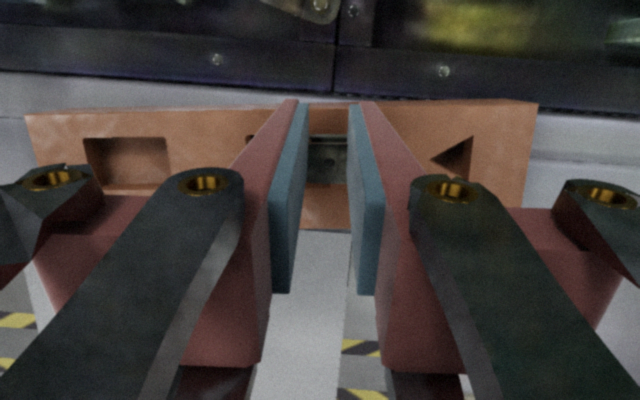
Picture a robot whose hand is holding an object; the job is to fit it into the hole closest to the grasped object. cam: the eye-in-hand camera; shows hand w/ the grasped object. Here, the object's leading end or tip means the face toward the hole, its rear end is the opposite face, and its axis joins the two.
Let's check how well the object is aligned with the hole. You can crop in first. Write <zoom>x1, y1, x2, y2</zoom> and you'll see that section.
<zoom>250, 0, 480, 230</zoom>
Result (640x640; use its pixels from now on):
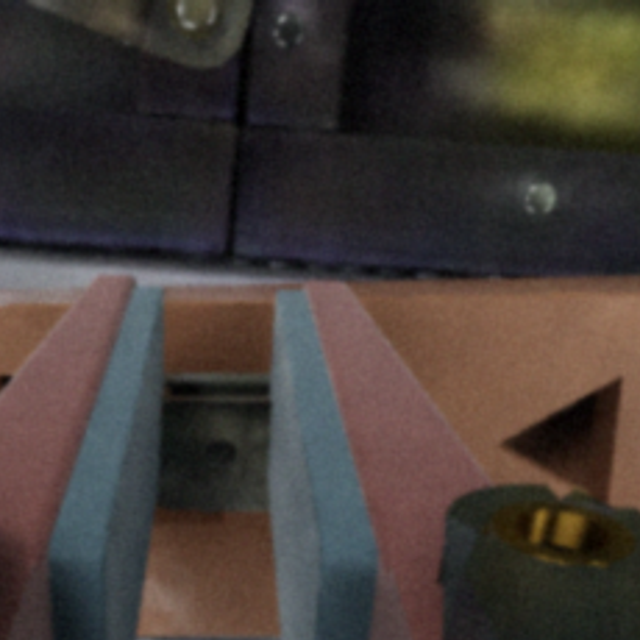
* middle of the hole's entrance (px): (109, 450)
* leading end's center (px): (197, 426)
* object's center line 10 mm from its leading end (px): (195, 449)
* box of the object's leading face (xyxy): [98, 372, 296, 478]
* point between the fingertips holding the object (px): (216, 382)
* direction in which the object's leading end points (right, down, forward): [0.02, -0.37, 0.93]
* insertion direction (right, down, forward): [0.04, -0.33, 0.94]
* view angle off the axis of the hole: 15°
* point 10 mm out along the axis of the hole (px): (99, 471)
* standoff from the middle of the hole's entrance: 2.4 mm
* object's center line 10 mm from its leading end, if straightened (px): (193, 445)
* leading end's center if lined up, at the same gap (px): (107, 455)
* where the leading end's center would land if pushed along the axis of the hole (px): (197, 422)
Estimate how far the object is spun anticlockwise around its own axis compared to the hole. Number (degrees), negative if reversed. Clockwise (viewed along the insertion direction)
-2
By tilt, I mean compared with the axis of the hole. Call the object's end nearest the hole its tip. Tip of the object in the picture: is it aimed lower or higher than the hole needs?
higher
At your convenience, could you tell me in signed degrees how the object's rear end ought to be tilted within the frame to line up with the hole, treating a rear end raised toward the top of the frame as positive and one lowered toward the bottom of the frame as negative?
+3°
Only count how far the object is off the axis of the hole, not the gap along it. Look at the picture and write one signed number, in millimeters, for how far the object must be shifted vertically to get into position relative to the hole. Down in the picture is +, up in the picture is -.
+3.6 mm
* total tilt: 3°
